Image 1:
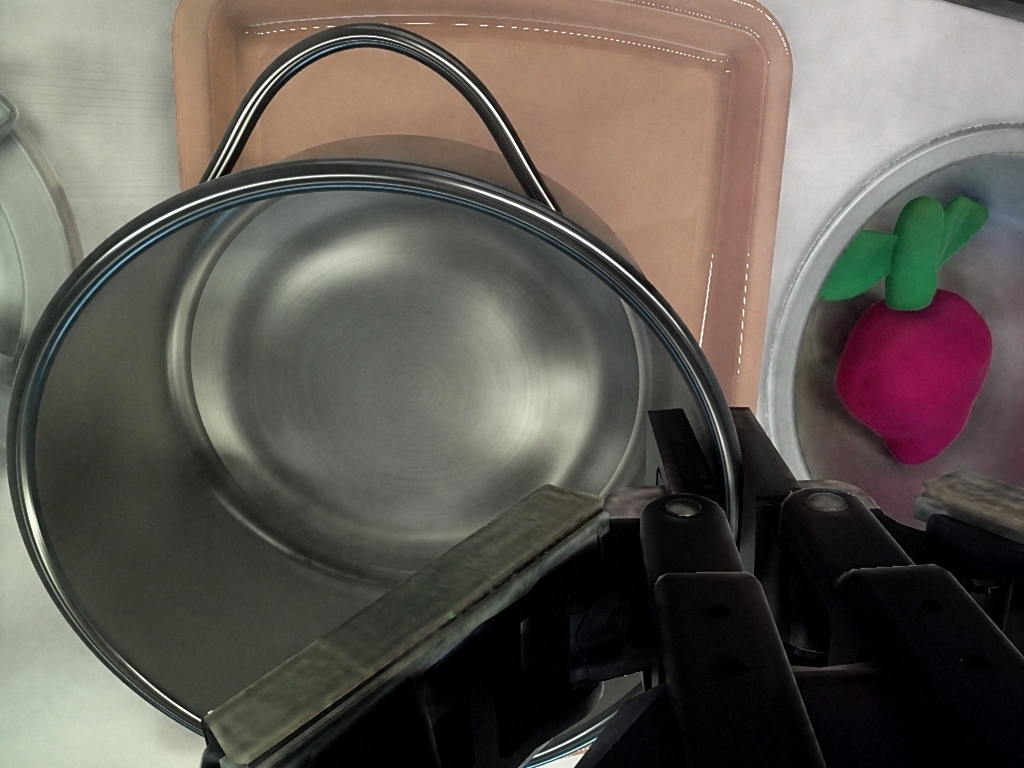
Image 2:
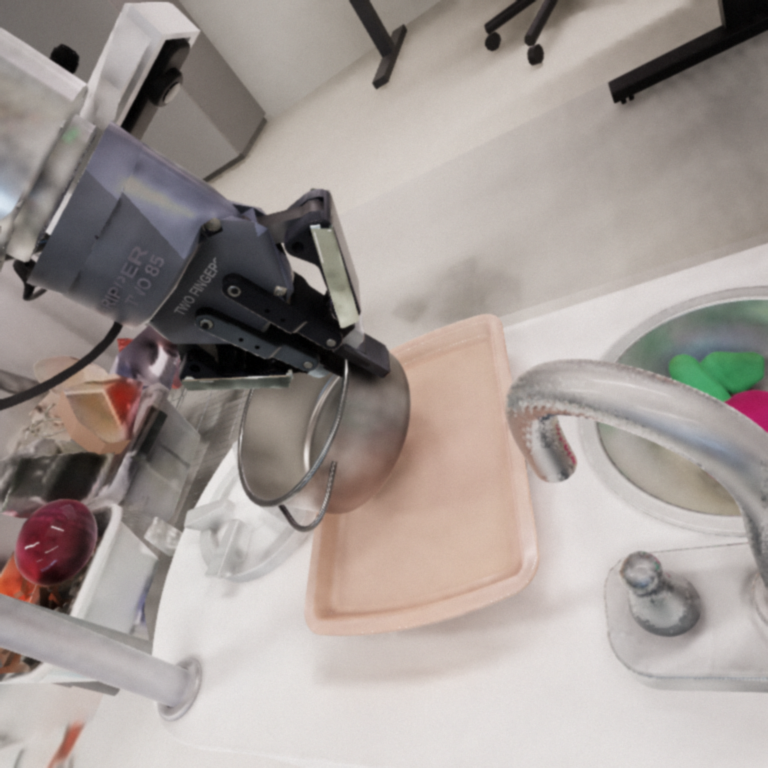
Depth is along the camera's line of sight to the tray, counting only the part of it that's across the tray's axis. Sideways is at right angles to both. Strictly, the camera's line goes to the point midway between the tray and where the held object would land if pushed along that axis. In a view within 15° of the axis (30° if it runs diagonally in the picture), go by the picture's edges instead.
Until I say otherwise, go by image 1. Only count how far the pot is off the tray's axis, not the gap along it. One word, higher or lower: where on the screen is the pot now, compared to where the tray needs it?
higher

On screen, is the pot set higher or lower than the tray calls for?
higher

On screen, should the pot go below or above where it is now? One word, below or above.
below

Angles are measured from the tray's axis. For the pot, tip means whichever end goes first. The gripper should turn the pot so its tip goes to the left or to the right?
So the tip goes to the left.

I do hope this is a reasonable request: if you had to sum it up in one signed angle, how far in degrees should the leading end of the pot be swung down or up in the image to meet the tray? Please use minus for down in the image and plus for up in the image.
-10°

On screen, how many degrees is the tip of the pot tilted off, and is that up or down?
10°, up

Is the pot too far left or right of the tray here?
left
